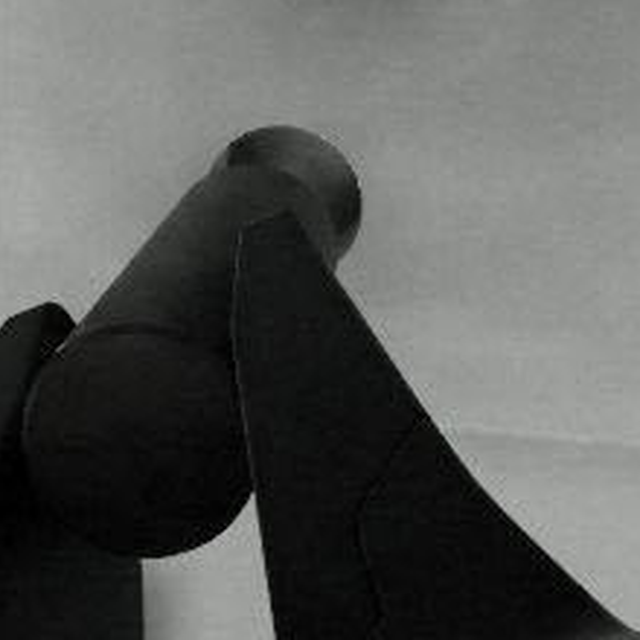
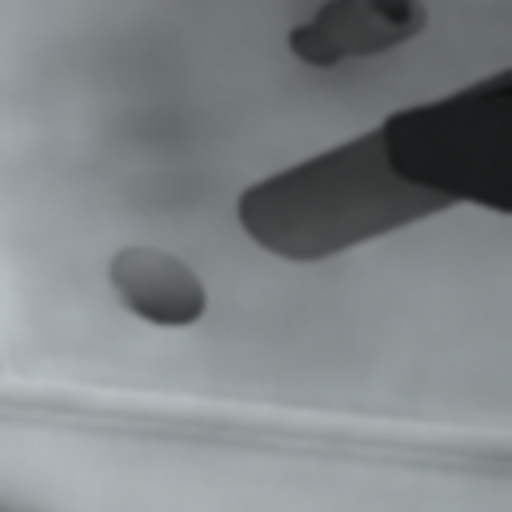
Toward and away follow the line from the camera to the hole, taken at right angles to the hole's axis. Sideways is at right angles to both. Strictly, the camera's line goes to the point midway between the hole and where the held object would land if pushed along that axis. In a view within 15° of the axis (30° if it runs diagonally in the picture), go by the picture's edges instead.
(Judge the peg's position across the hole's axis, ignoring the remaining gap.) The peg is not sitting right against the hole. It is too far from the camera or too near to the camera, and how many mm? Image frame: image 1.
Too near to the camera, by 2 mm.
